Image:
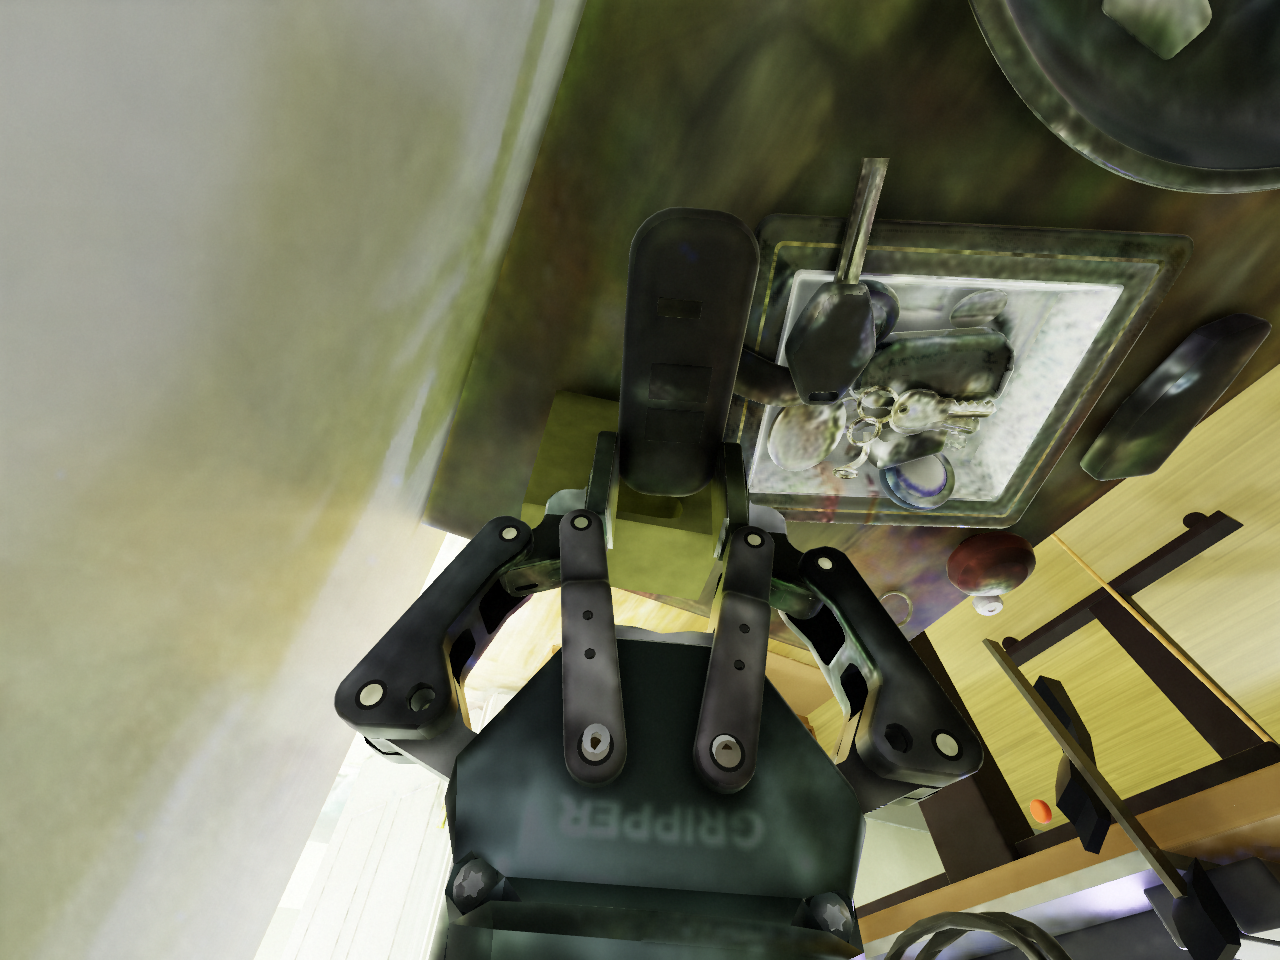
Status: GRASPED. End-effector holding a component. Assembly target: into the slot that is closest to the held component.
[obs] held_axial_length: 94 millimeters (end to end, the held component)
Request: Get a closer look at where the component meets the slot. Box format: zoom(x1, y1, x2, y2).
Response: zoom(430, 140, 1000, 710)
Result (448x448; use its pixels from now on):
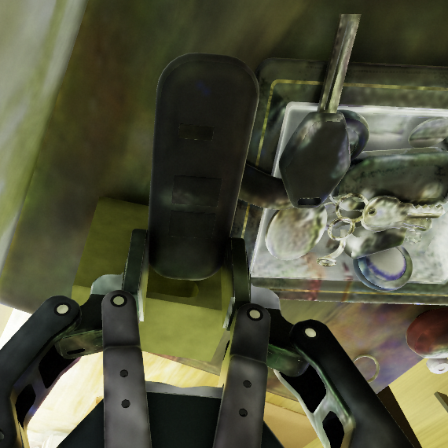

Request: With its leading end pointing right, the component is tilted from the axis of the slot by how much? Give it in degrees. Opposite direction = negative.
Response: 8.2

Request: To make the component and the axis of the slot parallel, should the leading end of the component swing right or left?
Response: Left

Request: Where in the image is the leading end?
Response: (182, 275)

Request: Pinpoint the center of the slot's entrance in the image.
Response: (160, 283)

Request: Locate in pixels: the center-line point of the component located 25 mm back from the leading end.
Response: (188, 230)

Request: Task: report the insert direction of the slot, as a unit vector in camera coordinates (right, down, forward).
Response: [-0.22, 0.78, 0.58]

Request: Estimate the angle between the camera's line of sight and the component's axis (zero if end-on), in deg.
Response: 52.9

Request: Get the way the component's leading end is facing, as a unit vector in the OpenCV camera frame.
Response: [-0.08, 0.80, 0.59]

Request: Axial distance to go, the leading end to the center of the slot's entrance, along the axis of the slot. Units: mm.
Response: 7 mm

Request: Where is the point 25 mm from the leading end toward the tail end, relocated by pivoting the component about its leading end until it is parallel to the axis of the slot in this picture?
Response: (196, 231)

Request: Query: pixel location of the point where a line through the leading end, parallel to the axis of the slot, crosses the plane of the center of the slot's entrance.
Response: (178, 287)

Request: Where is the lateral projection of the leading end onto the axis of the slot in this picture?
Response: (164, 271)

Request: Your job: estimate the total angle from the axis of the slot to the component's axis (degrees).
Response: 8.4
